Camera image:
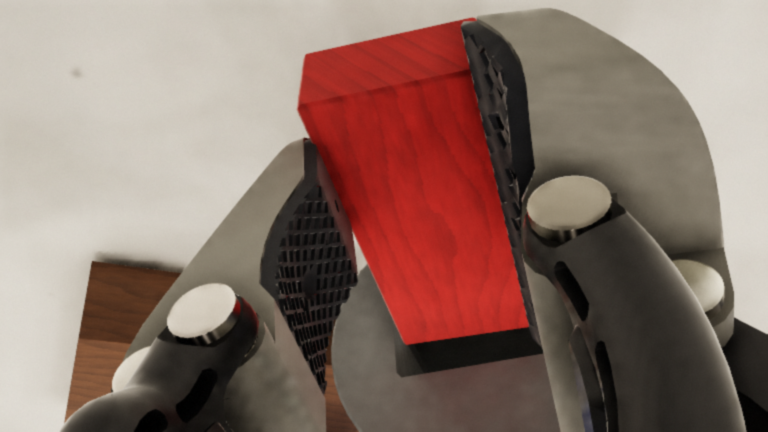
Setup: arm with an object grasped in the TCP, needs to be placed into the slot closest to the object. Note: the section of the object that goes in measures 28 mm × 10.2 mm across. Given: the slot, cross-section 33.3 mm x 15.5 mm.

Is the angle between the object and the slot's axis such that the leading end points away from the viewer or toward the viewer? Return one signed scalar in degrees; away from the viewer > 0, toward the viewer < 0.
-10
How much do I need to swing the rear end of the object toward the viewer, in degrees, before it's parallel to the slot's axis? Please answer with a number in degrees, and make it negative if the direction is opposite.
10
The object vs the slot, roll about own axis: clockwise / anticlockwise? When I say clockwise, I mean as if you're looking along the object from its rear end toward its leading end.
Clockwise
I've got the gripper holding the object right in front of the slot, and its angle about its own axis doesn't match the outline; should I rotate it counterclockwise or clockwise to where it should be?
Rotate it 2° counterclockwise.
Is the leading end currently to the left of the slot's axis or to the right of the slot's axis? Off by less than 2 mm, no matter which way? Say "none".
none
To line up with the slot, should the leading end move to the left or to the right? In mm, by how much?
0.0 mm
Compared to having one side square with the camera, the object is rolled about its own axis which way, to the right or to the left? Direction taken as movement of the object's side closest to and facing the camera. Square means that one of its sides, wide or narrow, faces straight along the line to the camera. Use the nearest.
Left
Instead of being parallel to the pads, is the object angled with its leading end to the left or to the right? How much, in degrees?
0°
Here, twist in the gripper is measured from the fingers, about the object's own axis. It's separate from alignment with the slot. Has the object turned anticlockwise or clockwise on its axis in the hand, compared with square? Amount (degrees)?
Clockwise, 1°
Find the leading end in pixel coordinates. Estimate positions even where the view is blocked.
(469, 327)
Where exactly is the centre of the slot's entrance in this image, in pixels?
(471, 330)
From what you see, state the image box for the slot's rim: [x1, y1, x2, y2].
[392, 284, 557, 378]
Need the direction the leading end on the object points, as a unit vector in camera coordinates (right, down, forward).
[0.25, 0.68, 0.69]
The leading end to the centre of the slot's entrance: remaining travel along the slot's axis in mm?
2.5 mm
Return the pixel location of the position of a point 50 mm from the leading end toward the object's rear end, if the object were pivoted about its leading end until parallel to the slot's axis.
(414, 189)
